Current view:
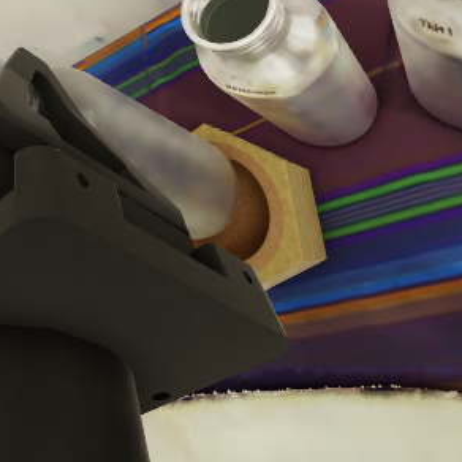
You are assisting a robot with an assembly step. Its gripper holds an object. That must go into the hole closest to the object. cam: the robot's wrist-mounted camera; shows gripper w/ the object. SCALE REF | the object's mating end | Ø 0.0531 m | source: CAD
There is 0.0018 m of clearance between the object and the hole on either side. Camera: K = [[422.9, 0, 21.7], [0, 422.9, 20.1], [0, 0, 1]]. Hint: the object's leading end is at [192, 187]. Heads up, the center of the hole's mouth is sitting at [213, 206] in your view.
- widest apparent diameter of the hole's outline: 117 px
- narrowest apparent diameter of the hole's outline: 98 px
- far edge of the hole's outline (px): [165, 198]
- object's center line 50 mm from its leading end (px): [139, 165]
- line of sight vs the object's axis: 31°
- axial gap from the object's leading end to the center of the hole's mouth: 0.0093 m
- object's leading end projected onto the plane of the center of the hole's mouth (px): [199, 189]
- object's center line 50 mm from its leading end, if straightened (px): [146, 180]
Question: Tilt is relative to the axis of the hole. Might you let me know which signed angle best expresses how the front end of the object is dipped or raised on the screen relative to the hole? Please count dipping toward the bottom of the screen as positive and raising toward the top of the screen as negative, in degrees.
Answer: +7°
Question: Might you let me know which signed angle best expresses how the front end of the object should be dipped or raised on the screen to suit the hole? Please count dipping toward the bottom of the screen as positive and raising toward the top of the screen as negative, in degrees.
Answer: -7°
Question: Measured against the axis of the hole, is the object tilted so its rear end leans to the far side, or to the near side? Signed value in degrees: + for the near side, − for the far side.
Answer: -5
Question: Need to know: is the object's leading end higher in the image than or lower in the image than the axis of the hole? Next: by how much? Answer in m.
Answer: higher, 0.0079 m
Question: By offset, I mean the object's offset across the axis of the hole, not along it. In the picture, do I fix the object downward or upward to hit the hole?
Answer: Fix it downward in the picture.
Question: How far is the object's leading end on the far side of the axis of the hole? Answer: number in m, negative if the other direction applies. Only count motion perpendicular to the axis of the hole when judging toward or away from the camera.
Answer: 0.0075
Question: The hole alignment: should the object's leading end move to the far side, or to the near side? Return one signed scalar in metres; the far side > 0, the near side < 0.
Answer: -0.0075
